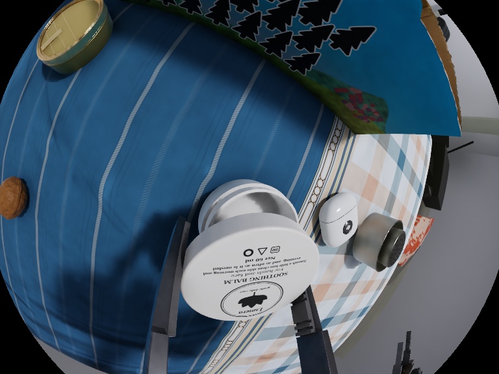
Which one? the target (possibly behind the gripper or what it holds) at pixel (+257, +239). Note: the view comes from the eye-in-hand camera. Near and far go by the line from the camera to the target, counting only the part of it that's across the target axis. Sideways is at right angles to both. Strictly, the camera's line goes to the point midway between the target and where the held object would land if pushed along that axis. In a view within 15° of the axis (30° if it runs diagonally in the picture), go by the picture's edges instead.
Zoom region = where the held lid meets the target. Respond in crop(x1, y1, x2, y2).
crop(110, 140, 340, 370)
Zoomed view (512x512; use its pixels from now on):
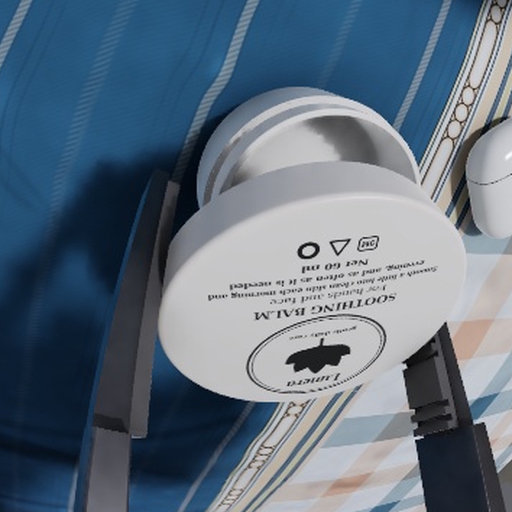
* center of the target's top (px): (327, 220)
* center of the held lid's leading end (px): (310, 289)
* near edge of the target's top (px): (266, 130)
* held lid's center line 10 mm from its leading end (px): (321, 320)
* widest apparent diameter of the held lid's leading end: 292 px
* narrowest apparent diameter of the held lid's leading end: 197 px
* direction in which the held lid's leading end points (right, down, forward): [-0.25, -0.35, 0.90]
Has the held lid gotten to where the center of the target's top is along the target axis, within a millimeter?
no
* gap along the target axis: 0.0221 m
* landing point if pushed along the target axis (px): (283, 245)
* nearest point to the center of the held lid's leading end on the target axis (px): (362, 258)
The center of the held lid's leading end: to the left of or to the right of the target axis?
left
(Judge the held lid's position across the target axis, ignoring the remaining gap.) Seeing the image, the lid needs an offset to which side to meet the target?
The right
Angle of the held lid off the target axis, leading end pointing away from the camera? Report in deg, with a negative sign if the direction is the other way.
-7
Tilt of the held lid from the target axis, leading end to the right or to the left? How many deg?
right, 10°
